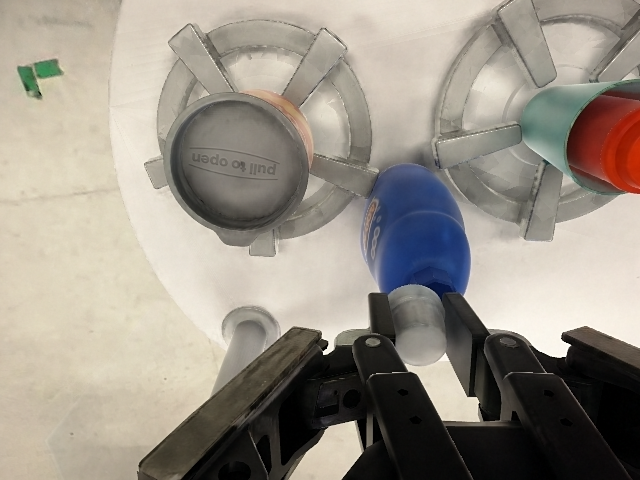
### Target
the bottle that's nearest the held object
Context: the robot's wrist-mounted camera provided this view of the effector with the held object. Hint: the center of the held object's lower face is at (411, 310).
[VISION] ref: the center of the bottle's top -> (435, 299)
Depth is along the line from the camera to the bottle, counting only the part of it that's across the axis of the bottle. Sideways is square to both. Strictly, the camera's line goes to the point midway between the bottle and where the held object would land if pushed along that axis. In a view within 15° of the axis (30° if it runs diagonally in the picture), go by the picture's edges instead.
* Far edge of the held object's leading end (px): (420, 334)
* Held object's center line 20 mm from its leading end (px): (419, 340)
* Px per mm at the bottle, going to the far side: 2.1
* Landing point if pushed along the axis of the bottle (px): (409, 304)
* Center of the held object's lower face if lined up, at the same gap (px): (437, 305)
